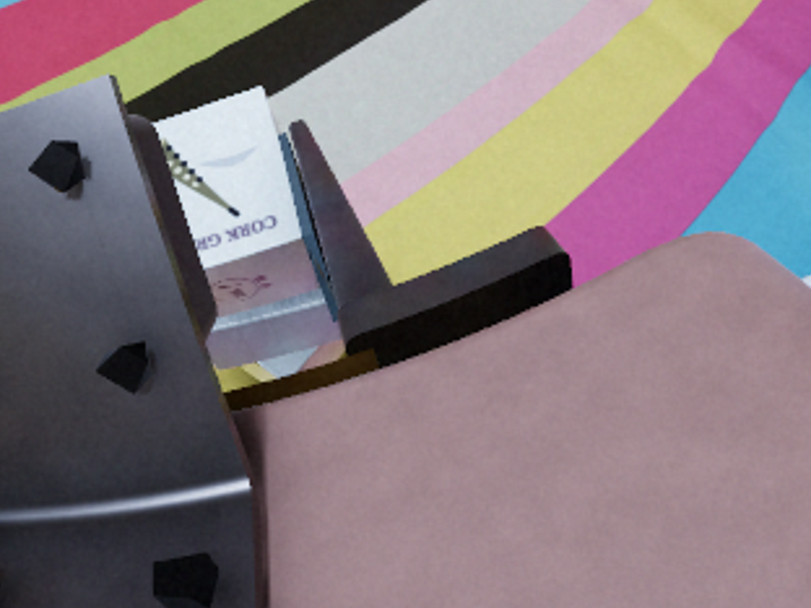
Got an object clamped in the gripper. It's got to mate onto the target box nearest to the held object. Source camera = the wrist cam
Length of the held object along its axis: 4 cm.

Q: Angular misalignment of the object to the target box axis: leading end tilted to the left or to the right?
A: right

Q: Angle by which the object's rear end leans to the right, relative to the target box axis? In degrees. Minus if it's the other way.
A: -6

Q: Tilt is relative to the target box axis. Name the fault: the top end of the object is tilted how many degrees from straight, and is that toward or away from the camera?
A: 7 degrees toward the camera

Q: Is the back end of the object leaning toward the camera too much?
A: Yes

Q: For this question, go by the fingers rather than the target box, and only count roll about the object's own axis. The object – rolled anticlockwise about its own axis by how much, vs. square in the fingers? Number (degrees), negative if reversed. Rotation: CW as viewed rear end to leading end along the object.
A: 0

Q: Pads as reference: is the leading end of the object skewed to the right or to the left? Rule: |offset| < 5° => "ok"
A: ok

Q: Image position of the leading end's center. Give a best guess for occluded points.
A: [242, 241]

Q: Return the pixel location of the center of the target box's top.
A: [247, 247]

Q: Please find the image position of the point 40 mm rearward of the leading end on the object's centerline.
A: [198, 181]

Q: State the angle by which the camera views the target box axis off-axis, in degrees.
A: 30°

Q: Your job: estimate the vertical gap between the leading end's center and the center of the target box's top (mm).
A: 5.2 mm

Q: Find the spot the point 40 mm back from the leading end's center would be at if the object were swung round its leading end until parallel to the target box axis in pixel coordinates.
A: [209, 157]

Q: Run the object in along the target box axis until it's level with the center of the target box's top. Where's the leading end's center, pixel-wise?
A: [246, 249]
